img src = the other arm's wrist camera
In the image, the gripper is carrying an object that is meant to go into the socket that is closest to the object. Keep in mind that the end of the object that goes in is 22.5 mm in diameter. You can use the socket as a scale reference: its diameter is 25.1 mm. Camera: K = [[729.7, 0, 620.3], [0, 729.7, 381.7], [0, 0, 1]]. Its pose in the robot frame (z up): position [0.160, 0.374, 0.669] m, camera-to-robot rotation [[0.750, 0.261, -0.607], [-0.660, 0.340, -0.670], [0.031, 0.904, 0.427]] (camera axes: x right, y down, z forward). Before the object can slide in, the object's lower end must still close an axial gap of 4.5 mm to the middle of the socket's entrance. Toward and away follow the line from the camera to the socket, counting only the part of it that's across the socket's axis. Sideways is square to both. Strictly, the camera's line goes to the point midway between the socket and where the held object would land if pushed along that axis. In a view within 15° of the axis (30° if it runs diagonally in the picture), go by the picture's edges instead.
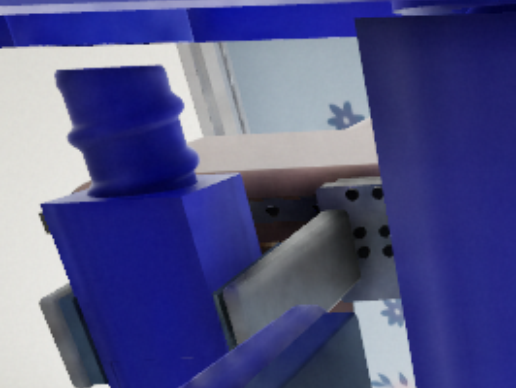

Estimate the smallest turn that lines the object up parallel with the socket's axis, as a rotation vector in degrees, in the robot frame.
[-1, 0, 0]
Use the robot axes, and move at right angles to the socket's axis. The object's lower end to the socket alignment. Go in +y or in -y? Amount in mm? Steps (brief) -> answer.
Move right ≈ 1.1 mm, along [0.28, -0.96, 0.00]
Move away from the camera ≈ 1.4 mm, along [-0.96, -0.28, 0.00]
y: 1.1 × -0.96 + 1.4 × -0.28 = -1.4 mm
=> -y, 1.4 mm
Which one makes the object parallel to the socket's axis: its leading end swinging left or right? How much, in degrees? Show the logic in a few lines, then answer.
Leading end at [109, 67]
50 mm back along its center line: [179, 288]
If it were straight, that would be at [177, 289]
The difference has a component of 2.4 px right
At about 4.68 px/mm, that's 2.4 / 4.68 = 0.5 mm
Its back end leans asin(0.5 / 50) = 1° that way, so its leading end points left
=> right, 1°
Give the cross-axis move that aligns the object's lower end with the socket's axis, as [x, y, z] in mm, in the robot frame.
[-1.0, -1.5, 0.0]
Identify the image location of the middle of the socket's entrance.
[109, 44]
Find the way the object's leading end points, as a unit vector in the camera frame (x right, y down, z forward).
[-0.04, -0.90, -0.43]
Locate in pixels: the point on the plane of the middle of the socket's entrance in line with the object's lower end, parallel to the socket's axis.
[103, 44]
